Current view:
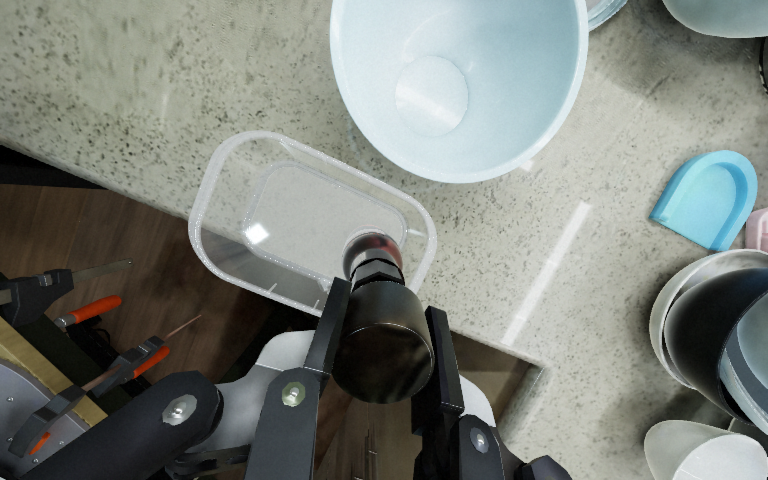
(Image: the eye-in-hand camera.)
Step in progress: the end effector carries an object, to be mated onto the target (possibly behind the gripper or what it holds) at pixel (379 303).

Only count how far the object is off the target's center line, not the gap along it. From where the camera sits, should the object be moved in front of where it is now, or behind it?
in front

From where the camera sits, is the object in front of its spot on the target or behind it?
behind

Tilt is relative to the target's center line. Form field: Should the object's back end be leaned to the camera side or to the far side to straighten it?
The back end should be leaned 10° to the camera side.

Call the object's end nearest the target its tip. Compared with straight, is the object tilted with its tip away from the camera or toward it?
It's tilted with its tip toward the camera.

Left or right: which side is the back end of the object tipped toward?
Left

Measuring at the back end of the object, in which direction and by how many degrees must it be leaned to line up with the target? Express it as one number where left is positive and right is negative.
-6°
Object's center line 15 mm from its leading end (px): (382, 343)
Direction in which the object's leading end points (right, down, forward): [0.00, -0.33, 0.95]
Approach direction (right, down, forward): [-0.08, -0.15, 0.99]
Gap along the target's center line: 6.8 mm
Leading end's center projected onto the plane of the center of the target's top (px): (381, 309)
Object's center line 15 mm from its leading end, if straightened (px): (386, 336)
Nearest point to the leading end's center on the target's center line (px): (380, 309)
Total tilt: 12 degrees
